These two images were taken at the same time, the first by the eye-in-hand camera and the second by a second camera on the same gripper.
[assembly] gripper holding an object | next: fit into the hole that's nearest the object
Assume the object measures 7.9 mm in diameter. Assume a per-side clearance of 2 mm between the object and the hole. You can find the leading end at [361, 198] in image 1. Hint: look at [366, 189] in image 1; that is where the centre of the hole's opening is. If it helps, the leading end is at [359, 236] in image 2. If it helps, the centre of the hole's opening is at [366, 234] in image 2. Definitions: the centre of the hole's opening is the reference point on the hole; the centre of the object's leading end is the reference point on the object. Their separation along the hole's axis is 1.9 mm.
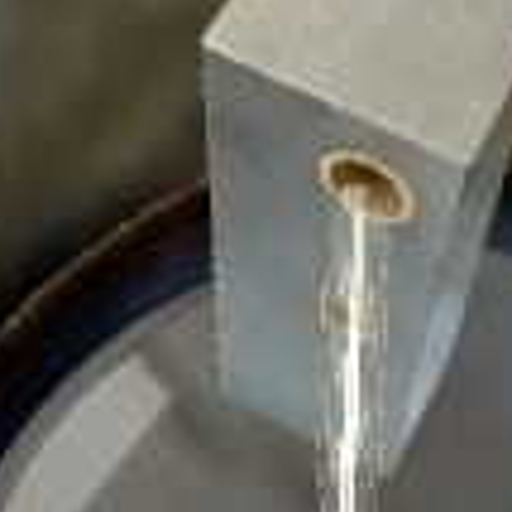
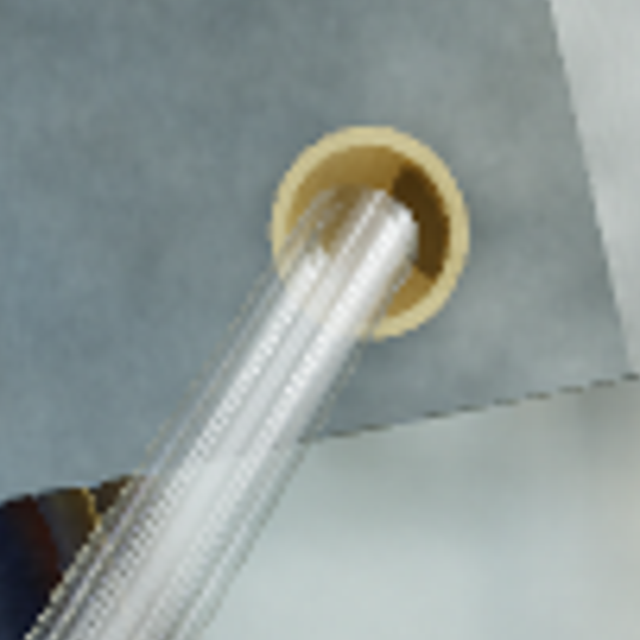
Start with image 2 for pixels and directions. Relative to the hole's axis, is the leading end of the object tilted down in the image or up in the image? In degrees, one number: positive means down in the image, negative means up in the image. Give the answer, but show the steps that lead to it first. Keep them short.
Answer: Leading end at [359, 236]
30 mm back along its center line: [202, 494]
If it were straight, that would be at [122, 299]
The difference has a component of 210.8 px down in the image
At about 17.56 px/mm, that's 210.8 / 17.56 = 12.0 mm
Its tail end leans asin(12.0 / 30) = 24° that way, so its leading end points up in the image
Answer: -24
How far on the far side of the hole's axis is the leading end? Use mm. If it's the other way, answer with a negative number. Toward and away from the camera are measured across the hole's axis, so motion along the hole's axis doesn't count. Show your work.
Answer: Image 2: leading end at [359, 236], hole at [366, 234]
Image 1: leading end at [361, 198], hole at [366, 189]
Let g be the gap along the axis, d the offset away from image 2's camera, and s the offset downward in image 2
s ≈ 0.0 mm
In image 2 it looks 0.4 mm out along the axis: 0.44 g + 0.9 d = 0.4
In image 1 it looks 1.4 mm out along the axis: 0.86 g + 0.49 d - 0.1 s = 1.4
Solving: g = 1.9 mm, d = -0.5 mm
Answer: -0.5
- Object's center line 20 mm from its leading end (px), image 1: [354, 330]
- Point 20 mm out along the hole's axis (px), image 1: [299, 305]
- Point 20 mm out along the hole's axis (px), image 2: [219, 272]
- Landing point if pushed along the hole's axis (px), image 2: [371, 233]
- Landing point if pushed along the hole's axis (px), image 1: [366, 187]
